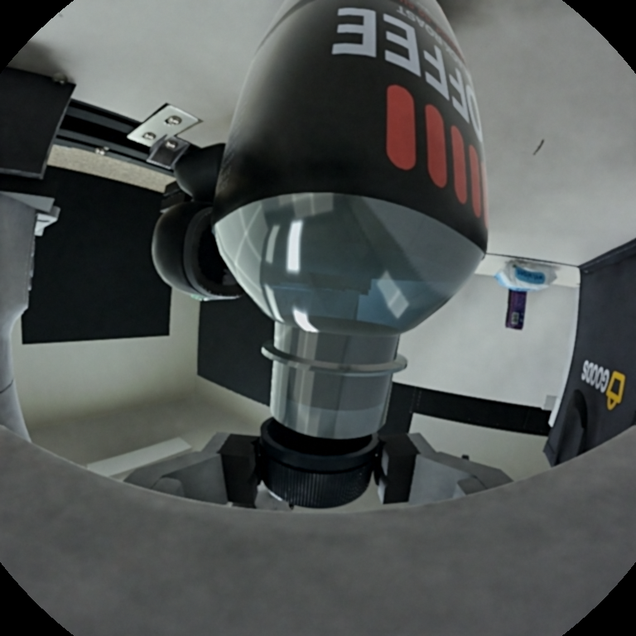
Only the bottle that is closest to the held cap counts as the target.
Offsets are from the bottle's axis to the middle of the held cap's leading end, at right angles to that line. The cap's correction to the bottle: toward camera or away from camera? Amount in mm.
Toward camera, 10 mm.
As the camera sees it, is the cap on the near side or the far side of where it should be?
the far side
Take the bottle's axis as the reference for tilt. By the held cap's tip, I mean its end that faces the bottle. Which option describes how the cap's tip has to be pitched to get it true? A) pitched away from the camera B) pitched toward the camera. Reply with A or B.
B
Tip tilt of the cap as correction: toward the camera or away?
As correction, the tip should be tilted 4° toward the camera.
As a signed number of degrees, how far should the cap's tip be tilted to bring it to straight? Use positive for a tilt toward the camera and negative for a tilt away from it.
+4°
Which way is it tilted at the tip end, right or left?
left
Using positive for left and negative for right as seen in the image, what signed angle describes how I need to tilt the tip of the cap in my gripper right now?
-2°
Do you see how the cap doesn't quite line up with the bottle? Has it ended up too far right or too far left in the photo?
It's ended up too far left.
